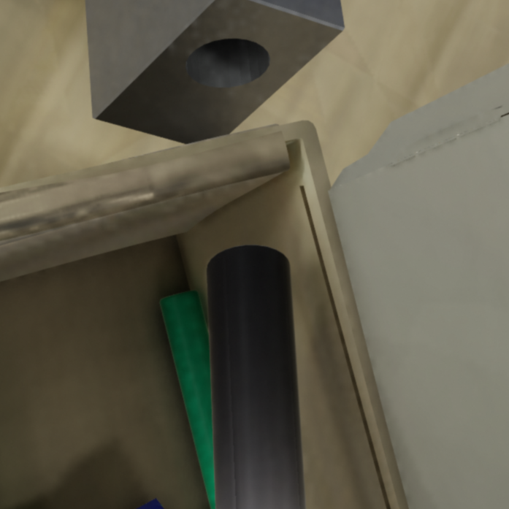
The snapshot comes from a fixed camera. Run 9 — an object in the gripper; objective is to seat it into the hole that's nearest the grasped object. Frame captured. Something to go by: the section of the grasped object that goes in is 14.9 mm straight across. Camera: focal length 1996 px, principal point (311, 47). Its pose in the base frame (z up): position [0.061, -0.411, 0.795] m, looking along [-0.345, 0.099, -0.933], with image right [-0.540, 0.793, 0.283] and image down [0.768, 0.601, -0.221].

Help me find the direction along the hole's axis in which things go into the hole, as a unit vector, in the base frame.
[-0.76, -0.52, -0.39]
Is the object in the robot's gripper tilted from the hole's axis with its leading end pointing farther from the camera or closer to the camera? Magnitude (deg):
1.3° farther
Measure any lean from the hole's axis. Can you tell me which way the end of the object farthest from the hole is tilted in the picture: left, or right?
Left
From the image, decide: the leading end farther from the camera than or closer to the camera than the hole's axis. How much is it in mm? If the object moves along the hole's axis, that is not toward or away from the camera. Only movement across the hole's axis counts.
3.9 mm closer
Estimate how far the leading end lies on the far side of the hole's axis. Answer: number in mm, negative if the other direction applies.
-3.9
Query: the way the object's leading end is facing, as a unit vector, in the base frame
[-0.79, -0.47, -0.40]
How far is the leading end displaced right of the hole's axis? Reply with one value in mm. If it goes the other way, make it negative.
-0.4
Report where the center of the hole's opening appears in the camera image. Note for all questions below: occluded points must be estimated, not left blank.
(227, 63)
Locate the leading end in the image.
(248, 264)
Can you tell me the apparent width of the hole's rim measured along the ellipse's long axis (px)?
85
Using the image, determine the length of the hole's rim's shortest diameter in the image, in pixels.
49
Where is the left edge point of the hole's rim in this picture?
(185, 68)
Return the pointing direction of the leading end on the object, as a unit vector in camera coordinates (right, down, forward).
[-0.06, -0.80, 0.60]
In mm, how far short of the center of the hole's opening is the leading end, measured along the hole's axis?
46.8 mm
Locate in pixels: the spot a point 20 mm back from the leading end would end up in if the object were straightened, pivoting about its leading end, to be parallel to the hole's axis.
(259, 365)
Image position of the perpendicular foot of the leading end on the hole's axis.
(251, 275)
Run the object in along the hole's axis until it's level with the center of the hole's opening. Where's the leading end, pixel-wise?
(224, 52)
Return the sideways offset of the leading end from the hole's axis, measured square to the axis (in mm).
3.9
